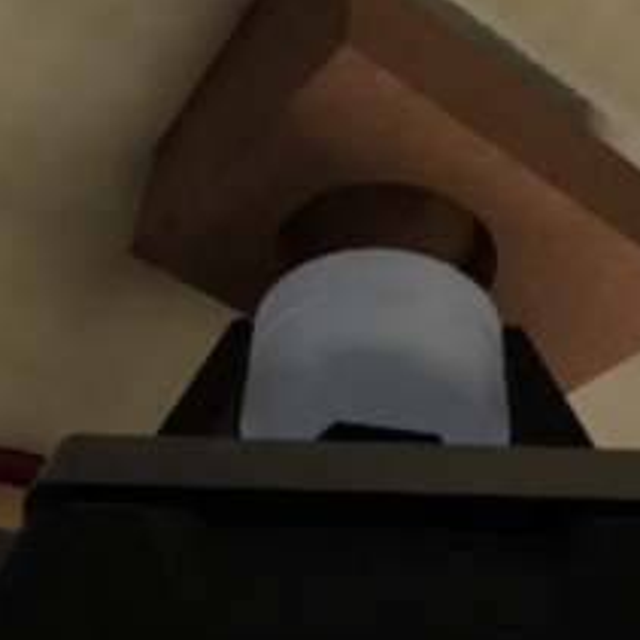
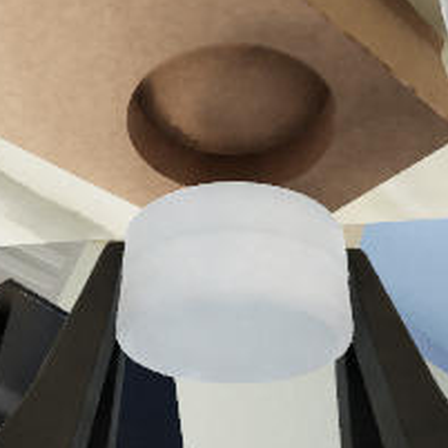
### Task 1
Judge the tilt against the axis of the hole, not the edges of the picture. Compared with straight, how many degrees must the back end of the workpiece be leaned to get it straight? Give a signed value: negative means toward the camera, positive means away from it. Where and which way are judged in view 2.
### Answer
-4°
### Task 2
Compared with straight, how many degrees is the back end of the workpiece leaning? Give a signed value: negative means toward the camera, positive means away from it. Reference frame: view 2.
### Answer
+4°
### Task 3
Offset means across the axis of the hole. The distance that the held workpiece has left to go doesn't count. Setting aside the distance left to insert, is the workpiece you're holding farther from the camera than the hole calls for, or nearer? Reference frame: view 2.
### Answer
Farther
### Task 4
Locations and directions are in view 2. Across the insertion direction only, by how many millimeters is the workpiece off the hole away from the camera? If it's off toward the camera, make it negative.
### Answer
+8.2 mm
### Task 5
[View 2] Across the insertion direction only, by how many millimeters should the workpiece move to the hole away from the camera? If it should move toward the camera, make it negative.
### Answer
-8.2 mm
